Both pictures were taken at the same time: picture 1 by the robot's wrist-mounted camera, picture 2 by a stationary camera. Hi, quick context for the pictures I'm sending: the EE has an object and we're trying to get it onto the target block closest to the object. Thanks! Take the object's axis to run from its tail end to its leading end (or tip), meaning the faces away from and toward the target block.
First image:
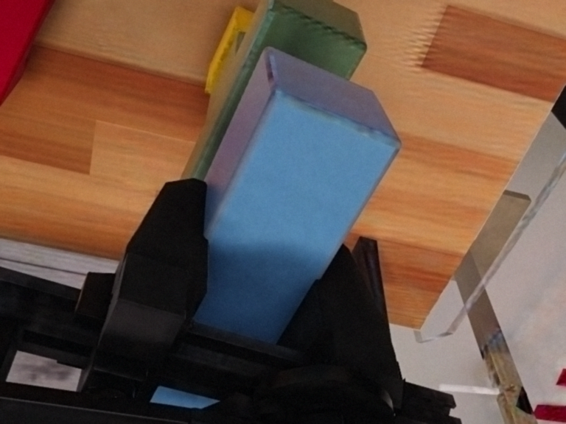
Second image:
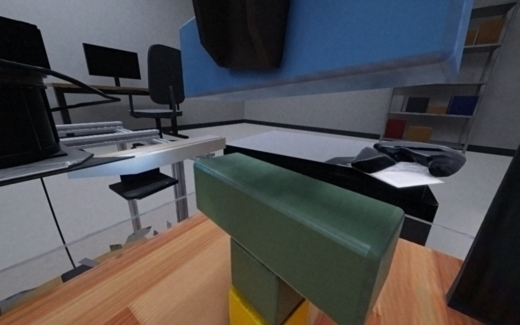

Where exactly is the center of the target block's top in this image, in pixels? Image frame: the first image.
(256,151)
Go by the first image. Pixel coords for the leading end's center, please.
(246,216)
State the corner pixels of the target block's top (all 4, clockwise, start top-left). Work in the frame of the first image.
(271,1), (370,47), (245,264), (163,235)
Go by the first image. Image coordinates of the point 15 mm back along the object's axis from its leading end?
(248,249)
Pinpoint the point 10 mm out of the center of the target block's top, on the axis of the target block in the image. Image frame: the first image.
(256,168)
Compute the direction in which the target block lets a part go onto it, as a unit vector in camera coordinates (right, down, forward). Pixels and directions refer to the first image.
[-0.02, -0.59, 0.81]
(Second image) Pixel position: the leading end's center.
(279,93)
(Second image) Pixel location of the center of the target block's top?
(274,178)
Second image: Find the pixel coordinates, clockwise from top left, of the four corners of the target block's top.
(191,160), (237,151), (407,207), (378,256)
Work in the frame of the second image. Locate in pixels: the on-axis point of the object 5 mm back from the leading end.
(279,77)
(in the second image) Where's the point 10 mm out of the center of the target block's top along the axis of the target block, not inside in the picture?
(275,155)
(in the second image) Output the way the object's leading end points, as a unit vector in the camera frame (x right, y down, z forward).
[0.00, 0.97, 0.23]
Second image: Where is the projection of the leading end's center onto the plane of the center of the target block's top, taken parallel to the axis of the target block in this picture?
(273,180)
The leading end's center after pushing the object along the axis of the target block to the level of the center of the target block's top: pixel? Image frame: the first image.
(250,152)
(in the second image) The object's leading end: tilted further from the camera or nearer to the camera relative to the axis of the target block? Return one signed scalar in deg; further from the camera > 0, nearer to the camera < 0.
-5
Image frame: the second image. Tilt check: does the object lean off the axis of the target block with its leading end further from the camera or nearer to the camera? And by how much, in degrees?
5 degrees nearer
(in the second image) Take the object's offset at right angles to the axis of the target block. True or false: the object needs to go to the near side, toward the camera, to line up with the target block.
False
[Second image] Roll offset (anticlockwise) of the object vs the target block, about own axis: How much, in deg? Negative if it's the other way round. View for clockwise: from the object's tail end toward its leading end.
0
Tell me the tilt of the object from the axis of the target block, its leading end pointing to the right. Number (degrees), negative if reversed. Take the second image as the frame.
3
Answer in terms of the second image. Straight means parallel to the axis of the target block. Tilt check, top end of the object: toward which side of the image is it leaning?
Left
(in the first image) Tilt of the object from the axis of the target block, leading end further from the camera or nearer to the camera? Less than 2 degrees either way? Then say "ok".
further
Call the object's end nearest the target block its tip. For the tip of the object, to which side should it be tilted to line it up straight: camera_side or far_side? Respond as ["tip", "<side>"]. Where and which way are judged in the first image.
["tip", "camera_side"]
